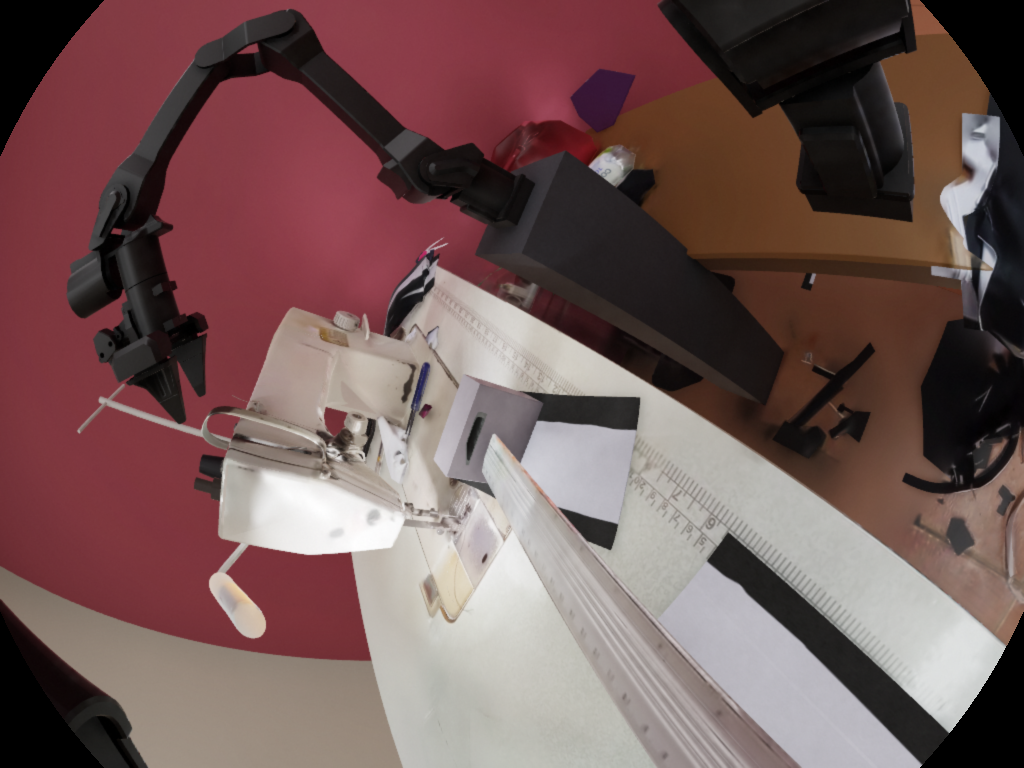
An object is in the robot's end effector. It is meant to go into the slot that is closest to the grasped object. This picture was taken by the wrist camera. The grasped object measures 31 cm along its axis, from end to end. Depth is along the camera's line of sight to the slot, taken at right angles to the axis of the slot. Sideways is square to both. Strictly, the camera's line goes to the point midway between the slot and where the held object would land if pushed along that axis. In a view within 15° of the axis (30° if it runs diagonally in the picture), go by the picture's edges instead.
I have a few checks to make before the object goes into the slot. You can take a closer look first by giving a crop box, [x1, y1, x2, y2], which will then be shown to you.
[440, 390, 590, 540]
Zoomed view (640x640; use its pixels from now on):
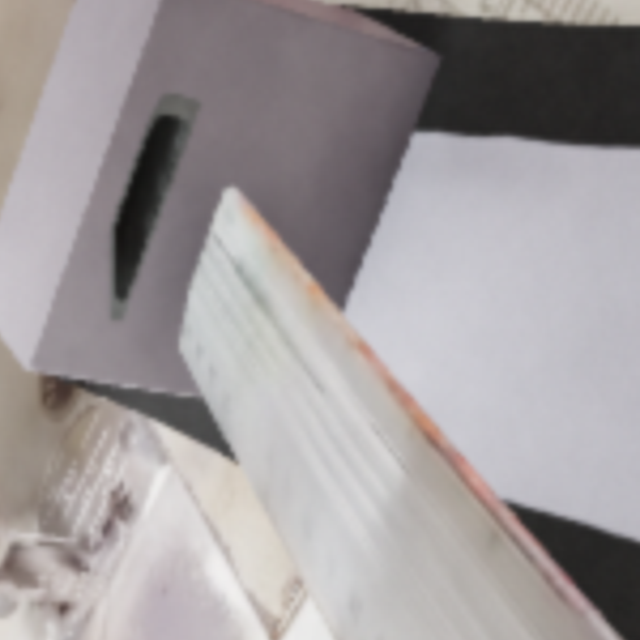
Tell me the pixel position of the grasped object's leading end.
(203, 266)
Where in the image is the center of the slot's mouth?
(139, 208)
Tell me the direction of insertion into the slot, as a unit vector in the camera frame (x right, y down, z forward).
[-0.47, -0.24, 0.85]
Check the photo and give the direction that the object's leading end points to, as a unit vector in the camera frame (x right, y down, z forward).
[-0.25, -0.14, 0.96]
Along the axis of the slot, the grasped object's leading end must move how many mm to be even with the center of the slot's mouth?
12.1 mm
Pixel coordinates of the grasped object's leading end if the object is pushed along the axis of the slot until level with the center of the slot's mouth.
(174, 239)
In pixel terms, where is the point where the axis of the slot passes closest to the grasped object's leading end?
(168, 235)
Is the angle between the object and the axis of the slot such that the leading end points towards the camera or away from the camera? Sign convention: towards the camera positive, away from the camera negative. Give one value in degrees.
-14
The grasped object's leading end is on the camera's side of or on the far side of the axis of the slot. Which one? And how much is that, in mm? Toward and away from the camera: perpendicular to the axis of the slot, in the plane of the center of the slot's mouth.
far side, 9.3 mm
